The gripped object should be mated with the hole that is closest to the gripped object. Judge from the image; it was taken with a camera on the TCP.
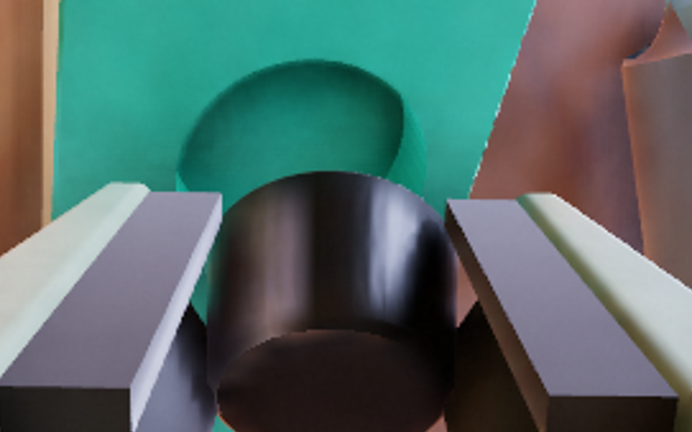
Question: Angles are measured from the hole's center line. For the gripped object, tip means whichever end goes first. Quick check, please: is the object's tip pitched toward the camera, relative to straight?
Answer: Yes
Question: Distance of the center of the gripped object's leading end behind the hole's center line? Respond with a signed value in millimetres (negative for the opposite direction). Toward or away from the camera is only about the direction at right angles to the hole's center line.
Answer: 2.1
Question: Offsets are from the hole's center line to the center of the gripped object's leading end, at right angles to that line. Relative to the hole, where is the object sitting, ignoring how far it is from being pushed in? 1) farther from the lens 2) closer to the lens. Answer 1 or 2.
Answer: 1
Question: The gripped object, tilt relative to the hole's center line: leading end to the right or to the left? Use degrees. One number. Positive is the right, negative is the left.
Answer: 13.6
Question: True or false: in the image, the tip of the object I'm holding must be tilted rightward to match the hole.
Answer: False
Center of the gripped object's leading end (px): (332, 263)
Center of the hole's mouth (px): (304, 179)
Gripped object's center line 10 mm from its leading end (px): (331, 330)
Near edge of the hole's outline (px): (266, 66)
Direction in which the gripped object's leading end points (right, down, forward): [-0.02, -0.76, 0.65]
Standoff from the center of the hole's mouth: 15.6 mm
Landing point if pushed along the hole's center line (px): (308, 192)
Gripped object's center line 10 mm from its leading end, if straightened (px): (350, 318)
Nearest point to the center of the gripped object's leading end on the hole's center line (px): (328, 250)
